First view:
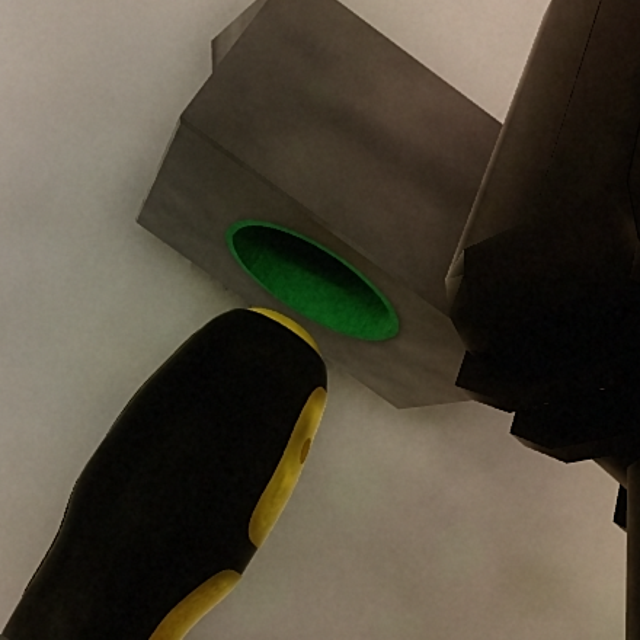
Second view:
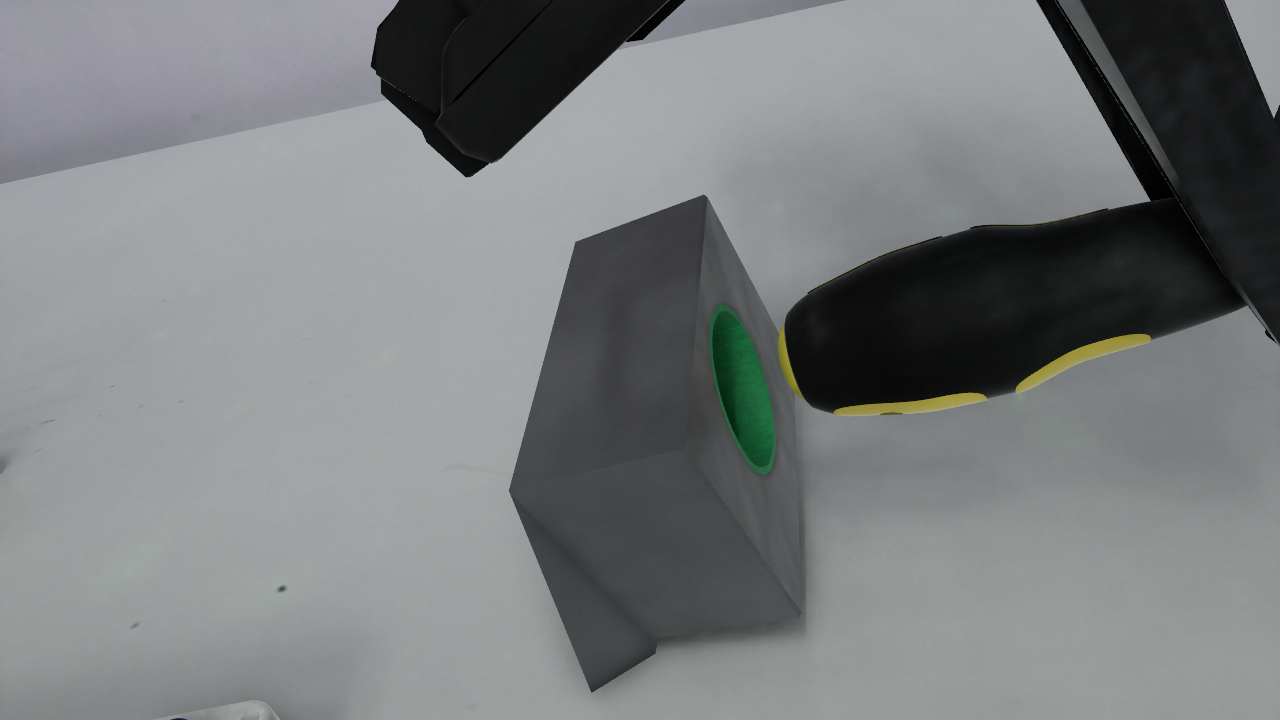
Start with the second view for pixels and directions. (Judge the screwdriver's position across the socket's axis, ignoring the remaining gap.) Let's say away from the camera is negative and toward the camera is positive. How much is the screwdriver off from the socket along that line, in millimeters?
+1.5 mm
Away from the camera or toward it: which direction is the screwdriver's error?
Toward the camera.
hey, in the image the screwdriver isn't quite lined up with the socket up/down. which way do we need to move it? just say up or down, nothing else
down
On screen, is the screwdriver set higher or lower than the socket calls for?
higher
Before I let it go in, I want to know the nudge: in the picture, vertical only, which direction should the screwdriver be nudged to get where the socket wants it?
Down
